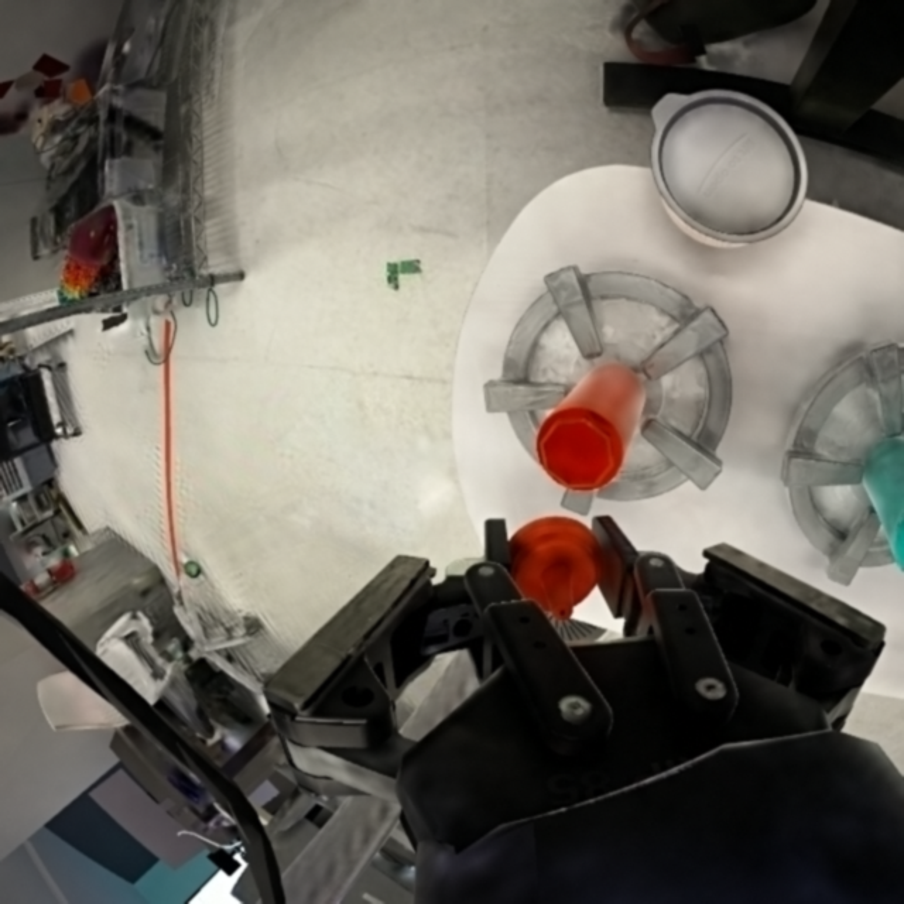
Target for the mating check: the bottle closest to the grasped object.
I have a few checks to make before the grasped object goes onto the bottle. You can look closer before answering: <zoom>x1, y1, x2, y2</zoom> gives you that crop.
<zoom>430, 320, 780, 670</zoom>
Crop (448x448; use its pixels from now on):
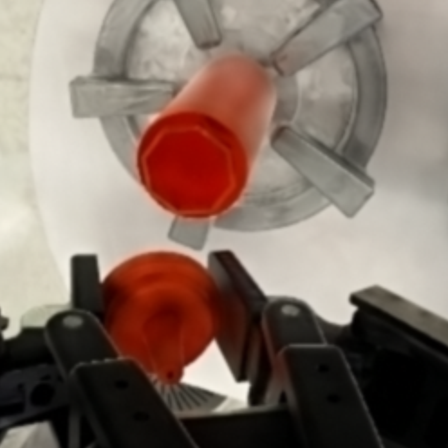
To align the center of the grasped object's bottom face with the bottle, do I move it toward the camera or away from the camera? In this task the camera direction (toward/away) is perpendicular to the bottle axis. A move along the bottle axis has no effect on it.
toward
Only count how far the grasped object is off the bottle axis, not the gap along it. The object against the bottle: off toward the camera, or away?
away
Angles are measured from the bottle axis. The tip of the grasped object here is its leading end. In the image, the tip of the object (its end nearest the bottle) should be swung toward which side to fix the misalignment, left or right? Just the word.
right
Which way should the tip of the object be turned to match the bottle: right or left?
Right
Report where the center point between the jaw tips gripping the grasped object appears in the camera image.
x=149, y=282
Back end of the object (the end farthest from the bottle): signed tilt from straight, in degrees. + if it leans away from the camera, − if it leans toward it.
-17°
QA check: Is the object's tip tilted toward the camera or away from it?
The tip is tilted 17° away from the camera.
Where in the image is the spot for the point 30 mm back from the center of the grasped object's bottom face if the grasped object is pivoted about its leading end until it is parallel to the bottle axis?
x=118, y=379
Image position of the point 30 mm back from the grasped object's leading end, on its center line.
x=174, y=370
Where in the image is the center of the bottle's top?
x=187, y=172
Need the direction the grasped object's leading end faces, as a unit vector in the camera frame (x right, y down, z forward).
[0.05, -0.26, 0.96]
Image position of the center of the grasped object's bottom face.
x=156, y=308
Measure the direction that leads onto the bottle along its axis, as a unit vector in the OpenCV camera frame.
[0.46, -0.37, 0.81]
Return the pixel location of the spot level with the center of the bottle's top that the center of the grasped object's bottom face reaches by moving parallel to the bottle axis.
x=183, y=254
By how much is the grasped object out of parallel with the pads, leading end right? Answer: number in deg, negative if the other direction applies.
1
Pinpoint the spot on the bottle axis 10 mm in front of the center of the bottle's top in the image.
x=179, y=185
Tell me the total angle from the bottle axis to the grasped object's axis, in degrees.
26°
